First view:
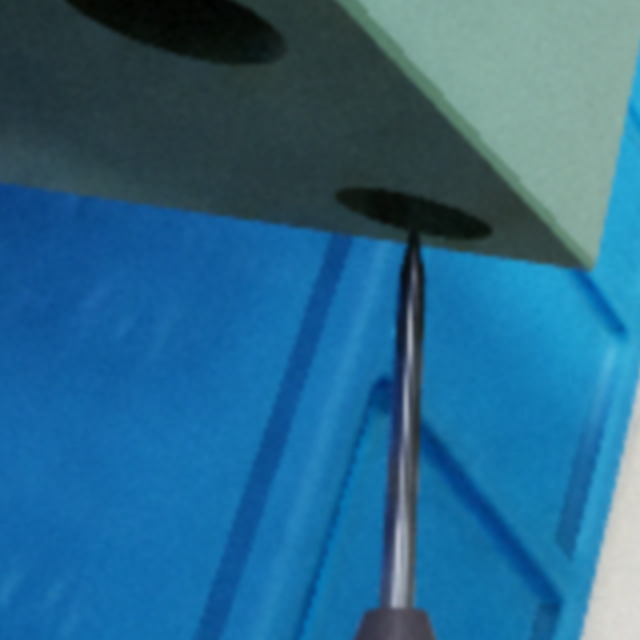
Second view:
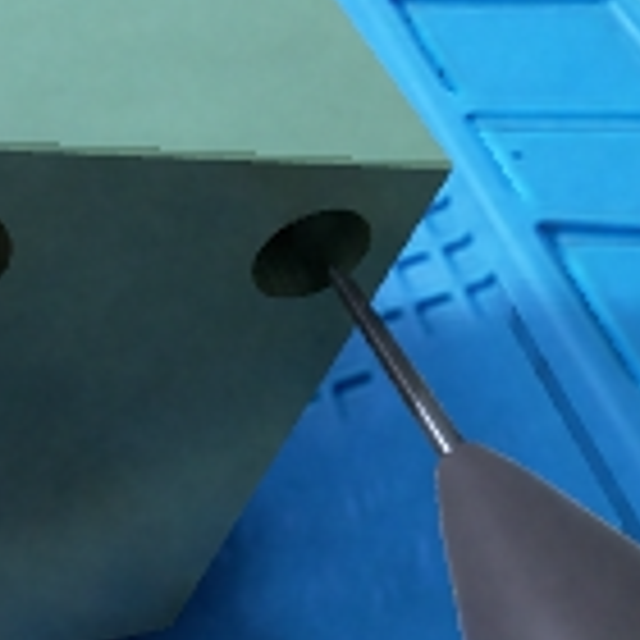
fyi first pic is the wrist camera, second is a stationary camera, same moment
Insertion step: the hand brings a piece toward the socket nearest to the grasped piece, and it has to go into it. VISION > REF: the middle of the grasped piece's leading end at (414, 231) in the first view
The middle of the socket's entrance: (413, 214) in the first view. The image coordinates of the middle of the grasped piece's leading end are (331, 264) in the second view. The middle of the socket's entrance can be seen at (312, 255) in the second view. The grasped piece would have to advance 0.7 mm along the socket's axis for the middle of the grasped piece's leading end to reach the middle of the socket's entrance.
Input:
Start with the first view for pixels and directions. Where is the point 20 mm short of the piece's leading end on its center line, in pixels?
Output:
(399, 546)

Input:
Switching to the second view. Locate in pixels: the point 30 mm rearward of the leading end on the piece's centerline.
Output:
(516, 546)

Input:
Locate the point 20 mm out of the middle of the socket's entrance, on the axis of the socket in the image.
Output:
(425, 474)

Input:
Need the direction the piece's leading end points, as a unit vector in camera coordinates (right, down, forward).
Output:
[-0.29, -0.36, 0.89]

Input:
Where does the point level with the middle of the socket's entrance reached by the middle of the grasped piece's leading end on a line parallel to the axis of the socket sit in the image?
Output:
(327, 258)

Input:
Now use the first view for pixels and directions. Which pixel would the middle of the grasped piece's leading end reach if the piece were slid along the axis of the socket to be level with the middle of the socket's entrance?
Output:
(416, 221)

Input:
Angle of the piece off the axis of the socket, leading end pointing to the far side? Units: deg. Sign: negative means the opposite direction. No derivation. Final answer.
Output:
+16

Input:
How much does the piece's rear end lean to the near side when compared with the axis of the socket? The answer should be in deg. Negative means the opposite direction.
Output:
+16

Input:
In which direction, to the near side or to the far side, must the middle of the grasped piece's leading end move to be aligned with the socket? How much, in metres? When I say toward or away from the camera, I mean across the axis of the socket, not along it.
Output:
Near side, 0.002 m

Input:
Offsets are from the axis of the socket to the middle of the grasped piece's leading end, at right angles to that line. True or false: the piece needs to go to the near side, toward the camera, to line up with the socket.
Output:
True

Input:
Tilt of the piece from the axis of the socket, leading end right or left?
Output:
Left

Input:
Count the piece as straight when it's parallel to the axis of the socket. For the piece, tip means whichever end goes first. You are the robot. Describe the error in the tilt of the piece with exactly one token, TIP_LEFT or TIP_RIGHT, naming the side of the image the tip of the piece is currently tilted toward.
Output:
TIP_LEFT

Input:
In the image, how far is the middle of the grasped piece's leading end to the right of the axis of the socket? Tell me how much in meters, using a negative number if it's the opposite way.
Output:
0.000
